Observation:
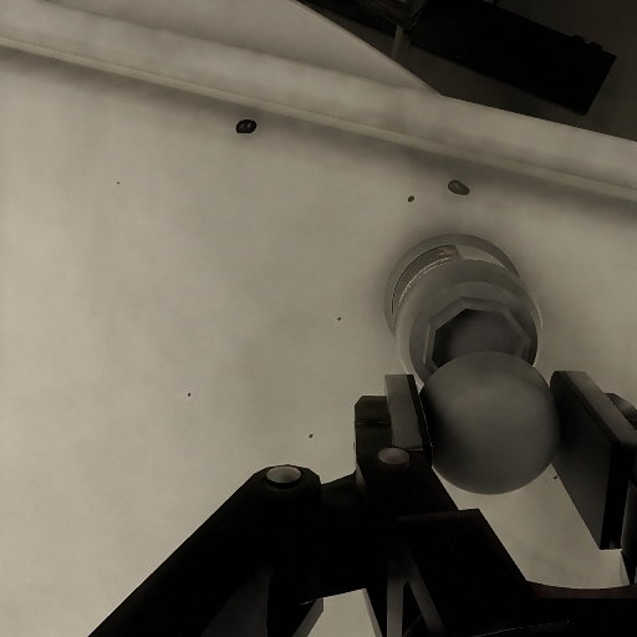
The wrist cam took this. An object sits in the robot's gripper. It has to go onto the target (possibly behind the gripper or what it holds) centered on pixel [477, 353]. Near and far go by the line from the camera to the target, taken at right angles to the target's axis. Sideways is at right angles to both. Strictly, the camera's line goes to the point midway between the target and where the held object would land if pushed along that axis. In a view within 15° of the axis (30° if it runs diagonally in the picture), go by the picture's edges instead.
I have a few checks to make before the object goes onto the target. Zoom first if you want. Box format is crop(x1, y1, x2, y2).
crop(267, 220, 637, 590)
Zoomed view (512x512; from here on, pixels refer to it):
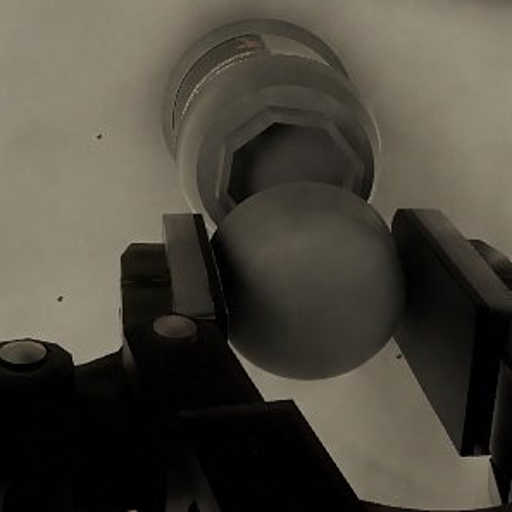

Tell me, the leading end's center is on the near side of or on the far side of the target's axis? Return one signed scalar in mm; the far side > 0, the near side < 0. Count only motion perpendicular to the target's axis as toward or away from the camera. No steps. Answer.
11

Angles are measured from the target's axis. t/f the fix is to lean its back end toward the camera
true

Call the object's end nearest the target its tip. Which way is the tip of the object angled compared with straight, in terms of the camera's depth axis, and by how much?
Toward the camera, 8°

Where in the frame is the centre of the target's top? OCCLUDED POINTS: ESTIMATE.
[290, 184]

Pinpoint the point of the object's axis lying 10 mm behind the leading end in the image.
[312, 300]

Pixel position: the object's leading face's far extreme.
[332, 349]

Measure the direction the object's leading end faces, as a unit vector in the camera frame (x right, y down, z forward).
[0.02, -0.32, 0.95]

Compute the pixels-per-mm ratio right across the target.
6.0

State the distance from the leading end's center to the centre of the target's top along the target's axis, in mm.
11

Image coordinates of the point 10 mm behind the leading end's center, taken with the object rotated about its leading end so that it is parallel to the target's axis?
[307, 293]

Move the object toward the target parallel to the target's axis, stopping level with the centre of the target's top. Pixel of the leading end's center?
[291, 251]

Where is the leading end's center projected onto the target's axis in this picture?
[298, 200]

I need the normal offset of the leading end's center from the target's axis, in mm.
12
